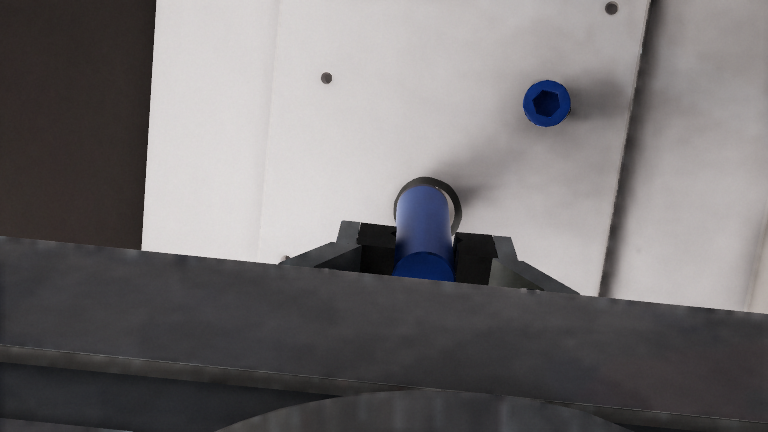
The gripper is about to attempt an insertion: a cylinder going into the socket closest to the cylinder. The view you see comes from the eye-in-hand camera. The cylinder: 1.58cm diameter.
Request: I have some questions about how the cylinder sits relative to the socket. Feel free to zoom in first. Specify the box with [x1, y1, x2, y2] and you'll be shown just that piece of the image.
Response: [300, 140, 500, 340]
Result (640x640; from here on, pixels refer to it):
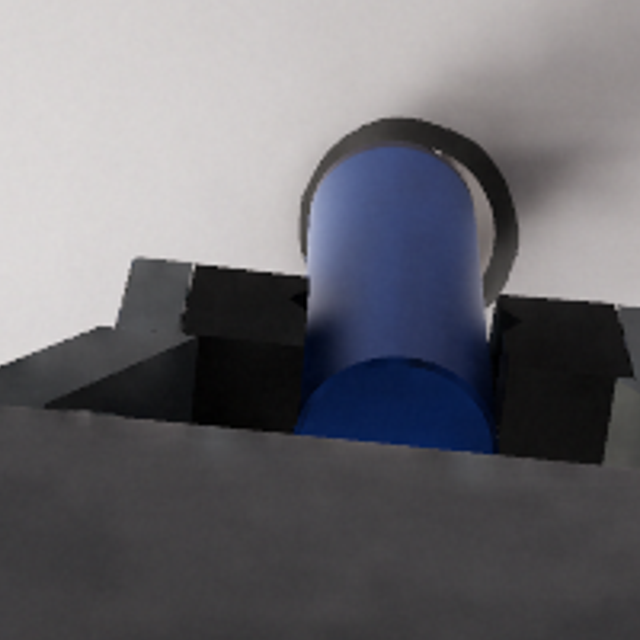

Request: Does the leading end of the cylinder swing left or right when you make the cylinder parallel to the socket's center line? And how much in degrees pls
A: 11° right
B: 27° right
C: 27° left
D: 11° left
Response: A

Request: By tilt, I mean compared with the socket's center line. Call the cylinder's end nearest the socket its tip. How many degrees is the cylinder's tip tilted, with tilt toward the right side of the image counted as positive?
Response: -11°

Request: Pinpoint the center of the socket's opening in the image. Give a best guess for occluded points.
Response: (407, 231)

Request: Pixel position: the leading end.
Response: (392, 216)

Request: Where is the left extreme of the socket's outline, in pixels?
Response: (322, 228)

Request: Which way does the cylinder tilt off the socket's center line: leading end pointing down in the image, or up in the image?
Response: Up

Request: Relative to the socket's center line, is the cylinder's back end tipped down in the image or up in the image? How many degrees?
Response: Down, 14°

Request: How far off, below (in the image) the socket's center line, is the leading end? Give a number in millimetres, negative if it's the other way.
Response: -2.2

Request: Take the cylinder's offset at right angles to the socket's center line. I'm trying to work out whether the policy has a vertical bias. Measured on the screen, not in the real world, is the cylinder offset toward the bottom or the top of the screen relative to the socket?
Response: Top

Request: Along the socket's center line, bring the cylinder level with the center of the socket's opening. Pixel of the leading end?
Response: (402, 208)

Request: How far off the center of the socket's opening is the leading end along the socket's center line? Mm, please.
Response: Hard to tell from nearly end-on: roughly 0 to 24 mm. A look from the side would settle it.

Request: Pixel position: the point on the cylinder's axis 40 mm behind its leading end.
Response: (394, 400)
